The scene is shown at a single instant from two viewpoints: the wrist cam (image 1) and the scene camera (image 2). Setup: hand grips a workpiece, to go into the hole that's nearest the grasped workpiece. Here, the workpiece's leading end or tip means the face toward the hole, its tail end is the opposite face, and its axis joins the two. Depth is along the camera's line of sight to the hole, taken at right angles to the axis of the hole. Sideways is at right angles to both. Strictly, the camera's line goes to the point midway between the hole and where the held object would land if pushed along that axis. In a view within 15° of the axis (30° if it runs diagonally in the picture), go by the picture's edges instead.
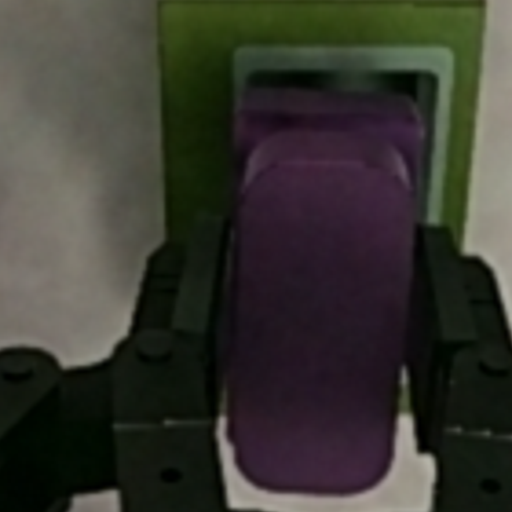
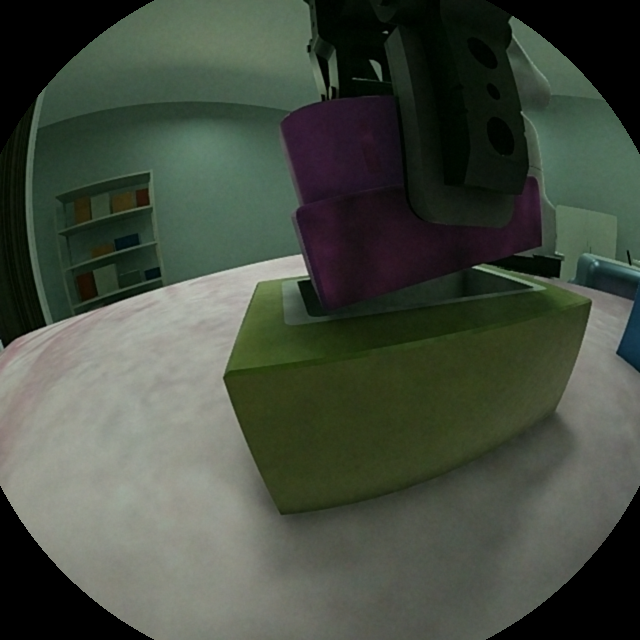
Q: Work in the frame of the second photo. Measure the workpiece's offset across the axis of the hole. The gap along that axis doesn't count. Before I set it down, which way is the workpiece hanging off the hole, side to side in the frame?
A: Right
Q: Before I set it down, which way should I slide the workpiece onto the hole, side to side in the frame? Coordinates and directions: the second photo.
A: Left
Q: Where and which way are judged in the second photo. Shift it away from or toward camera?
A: Away
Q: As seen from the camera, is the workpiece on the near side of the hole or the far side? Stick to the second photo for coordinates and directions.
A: near
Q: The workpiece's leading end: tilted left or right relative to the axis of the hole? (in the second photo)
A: Right
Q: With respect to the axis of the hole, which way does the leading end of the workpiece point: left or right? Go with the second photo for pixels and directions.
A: Right
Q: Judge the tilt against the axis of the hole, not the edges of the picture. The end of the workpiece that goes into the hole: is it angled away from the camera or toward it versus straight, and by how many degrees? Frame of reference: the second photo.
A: Away from the camera, 9°
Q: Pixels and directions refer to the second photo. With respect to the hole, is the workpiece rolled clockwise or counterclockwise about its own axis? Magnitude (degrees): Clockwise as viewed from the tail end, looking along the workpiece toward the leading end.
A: Clockwise, 1 degree
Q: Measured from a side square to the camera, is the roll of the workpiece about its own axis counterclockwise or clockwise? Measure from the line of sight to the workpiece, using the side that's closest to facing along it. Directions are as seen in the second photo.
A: Counterclockwise
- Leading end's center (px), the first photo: (318, 255)
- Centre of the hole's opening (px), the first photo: (336, 231)
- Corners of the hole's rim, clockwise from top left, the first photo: (246, 70), (439, 70), (413, 367), (245, 369)
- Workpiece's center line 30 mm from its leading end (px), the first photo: (320, 322)
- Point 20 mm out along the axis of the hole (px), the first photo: (345, 289)
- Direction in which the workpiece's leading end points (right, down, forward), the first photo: [0.04, -0.23, 0.97]
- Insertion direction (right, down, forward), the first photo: [-0.01, -0.41, 0.91]
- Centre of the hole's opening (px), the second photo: (420, 281)
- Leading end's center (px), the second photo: (429, 255)
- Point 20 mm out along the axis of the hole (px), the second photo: (418, 209)
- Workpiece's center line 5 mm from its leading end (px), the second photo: (427, 236)
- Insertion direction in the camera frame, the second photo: [0.09, 0.93, 0.36]
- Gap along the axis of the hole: 7.7 mm
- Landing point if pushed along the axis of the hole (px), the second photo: (429, 284)
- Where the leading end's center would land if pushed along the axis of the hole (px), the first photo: (315, 233)
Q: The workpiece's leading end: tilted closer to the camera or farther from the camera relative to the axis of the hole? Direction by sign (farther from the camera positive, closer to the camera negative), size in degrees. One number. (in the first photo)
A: 11
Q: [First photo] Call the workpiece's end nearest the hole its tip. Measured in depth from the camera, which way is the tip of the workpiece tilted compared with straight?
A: Away from the camera
